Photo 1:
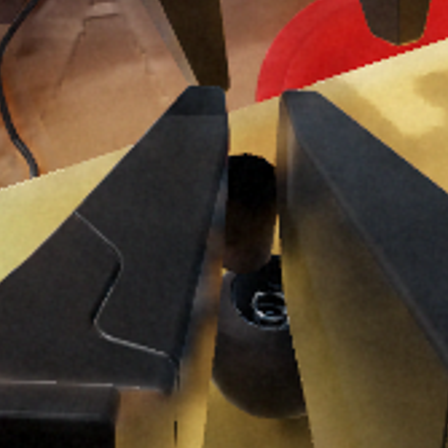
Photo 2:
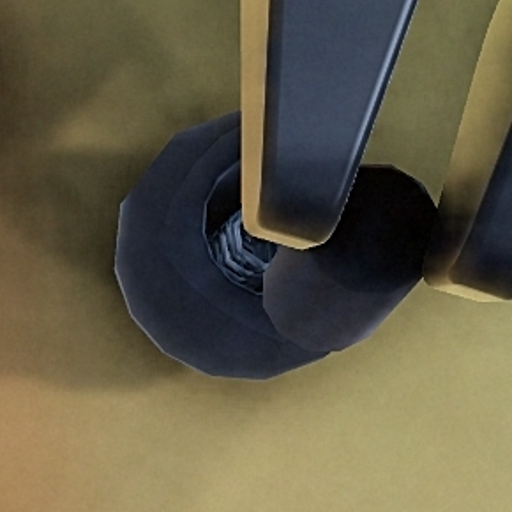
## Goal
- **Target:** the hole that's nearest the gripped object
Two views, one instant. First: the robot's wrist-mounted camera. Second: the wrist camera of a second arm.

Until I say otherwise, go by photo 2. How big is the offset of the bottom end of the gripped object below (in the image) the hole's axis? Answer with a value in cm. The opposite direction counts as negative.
0.51

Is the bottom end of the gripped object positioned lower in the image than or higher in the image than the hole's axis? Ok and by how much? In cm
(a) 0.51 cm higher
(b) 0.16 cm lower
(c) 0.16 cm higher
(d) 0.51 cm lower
d

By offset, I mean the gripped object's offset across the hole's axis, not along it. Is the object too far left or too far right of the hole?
right

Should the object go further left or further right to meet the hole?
left

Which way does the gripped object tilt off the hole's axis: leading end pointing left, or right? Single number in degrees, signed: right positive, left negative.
3.8

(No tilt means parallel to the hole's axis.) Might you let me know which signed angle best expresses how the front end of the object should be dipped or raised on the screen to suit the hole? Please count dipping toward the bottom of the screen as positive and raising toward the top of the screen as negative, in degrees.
-6.7°

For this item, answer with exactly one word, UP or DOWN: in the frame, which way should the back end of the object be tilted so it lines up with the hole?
DOWN
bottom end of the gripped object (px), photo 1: (240, 247)
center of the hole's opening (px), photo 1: (272, 292)
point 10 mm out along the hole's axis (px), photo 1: (270, 232)
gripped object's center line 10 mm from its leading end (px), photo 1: (246, 192)
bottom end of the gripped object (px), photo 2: (322, 294)
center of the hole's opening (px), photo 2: (276, 222)
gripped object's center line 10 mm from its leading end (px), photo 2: (362, 241)
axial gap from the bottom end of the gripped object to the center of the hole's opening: 0.27 cm
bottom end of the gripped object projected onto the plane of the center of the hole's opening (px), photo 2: (309, 302)
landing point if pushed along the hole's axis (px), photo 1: (240, 263)
